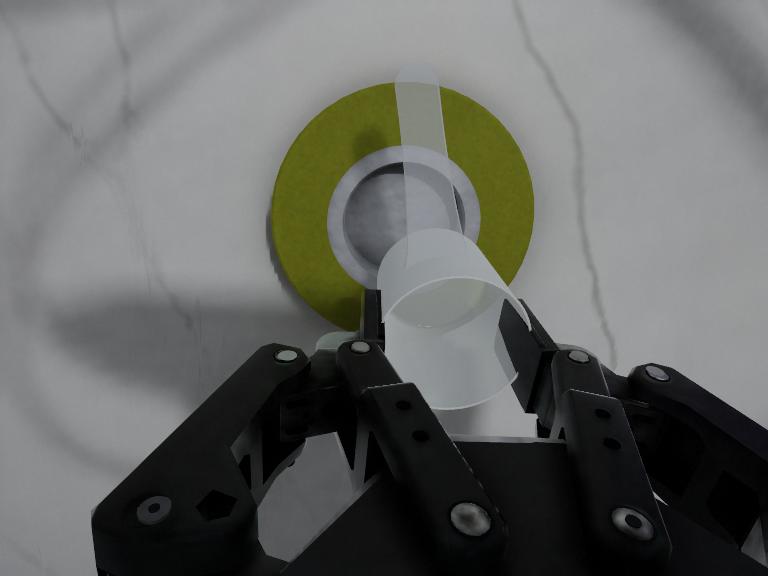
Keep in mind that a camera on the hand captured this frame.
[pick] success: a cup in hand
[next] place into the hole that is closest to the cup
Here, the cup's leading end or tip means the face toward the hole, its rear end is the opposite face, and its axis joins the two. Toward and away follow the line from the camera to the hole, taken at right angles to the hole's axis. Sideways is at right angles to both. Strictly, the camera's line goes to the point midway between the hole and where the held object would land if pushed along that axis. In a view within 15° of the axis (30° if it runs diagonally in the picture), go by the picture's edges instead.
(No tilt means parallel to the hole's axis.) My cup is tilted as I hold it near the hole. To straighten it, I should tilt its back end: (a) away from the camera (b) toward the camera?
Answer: b

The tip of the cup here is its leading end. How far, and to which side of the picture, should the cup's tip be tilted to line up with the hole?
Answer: 2° to the left

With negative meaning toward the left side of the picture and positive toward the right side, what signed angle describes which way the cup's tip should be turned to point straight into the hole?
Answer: -2°

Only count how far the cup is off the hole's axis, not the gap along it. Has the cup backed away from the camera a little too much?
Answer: Yes

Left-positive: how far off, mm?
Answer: -2 mm

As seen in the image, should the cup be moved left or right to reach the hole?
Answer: Left

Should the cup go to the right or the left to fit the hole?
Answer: It should go to the left.
